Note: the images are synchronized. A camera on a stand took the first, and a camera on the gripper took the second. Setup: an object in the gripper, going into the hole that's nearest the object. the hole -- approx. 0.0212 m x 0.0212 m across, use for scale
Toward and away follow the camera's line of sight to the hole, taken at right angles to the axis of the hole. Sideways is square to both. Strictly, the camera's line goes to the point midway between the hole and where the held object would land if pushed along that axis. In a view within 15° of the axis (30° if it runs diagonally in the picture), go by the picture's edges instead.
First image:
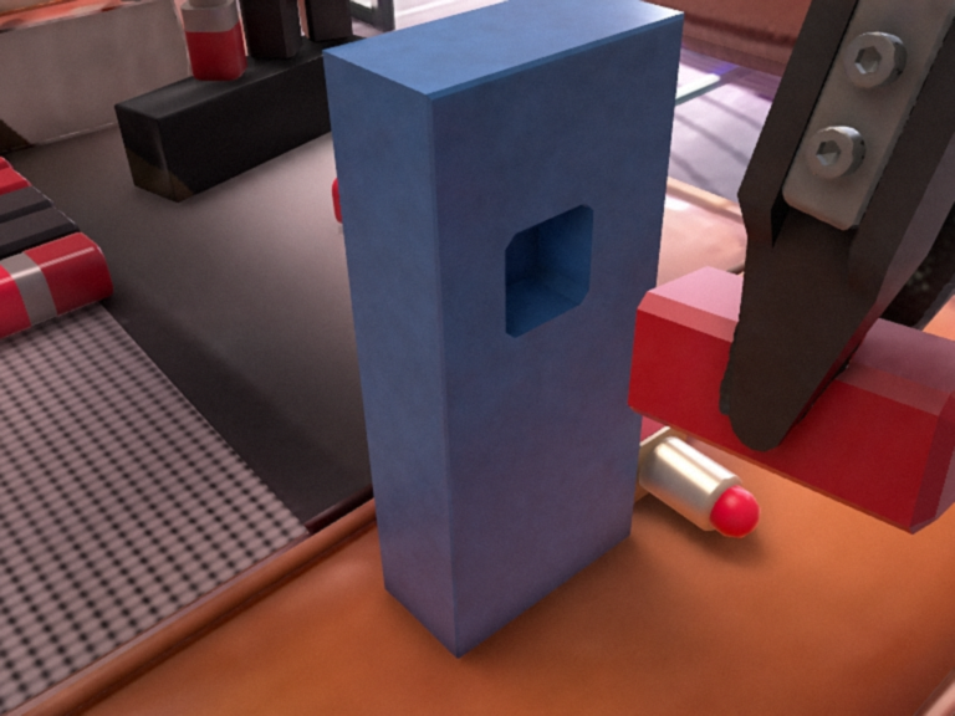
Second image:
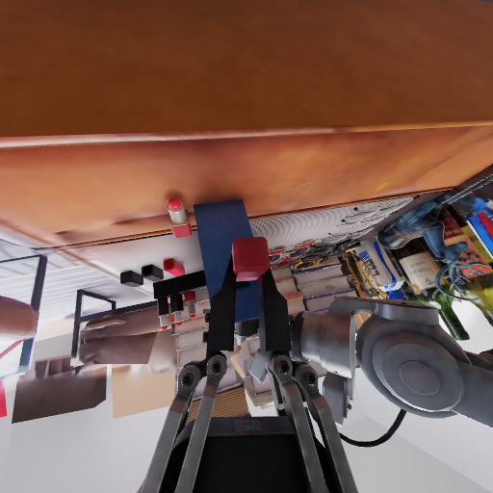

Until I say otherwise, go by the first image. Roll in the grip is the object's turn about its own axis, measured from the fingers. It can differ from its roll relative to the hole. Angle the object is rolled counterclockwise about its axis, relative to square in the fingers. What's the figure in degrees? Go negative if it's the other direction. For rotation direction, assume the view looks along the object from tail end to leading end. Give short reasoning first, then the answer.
Across its leading end, its midline runs from (664,395) to (678,278)
Square in the fingers, that would run from (660,397) to (682,276)
So it's rolled about 7° counterclockwise
Answer: 7

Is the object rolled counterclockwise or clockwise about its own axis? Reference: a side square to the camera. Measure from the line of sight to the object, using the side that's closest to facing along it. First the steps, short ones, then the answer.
Across its leading end, its midline runs from (664,395) to (678,278)
Square to the camera, that would run from (647,398) to (695,277)
So it's rolled about 28° counterclockwise
Answer: Counterclockwise

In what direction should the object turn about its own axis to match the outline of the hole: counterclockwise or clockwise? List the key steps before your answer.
Across its leading end, its midline runs from (664,395) to (678,278)
Matched to the hole, that would run from (670,392) to (672,281)
So it's rolled about 8° clockwise
Answer: Counterclockwise

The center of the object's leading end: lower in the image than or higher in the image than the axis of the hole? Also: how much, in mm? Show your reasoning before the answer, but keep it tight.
Leading end at (671,338), hole at (549,271)
Gap along the axis ≈ 28.2 mm
Pushed straight in, it lands at (548,271)
Its miss has a component of 1.1 px down in the image
Scale that way ≈ 5.66 px/mm
Offset = 1.1 / 5.66 = 0.2 mm
Answer: 0.2 mm lower

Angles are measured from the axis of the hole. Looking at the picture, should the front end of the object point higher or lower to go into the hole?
higher

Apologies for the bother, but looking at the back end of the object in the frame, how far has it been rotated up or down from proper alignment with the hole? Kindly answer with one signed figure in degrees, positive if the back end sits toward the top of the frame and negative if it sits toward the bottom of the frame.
+7°
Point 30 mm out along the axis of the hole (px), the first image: (681,342)
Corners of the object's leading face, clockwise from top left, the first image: (638,294), (715,262), (699,376), (626,416)
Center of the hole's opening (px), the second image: (239,276)
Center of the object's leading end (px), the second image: (244,268)
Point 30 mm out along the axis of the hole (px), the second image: (244,267)
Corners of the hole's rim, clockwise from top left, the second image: (226,268), (247,264), (253,285), (231,290)
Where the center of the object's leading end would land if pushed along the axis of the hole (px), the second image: (240,276)
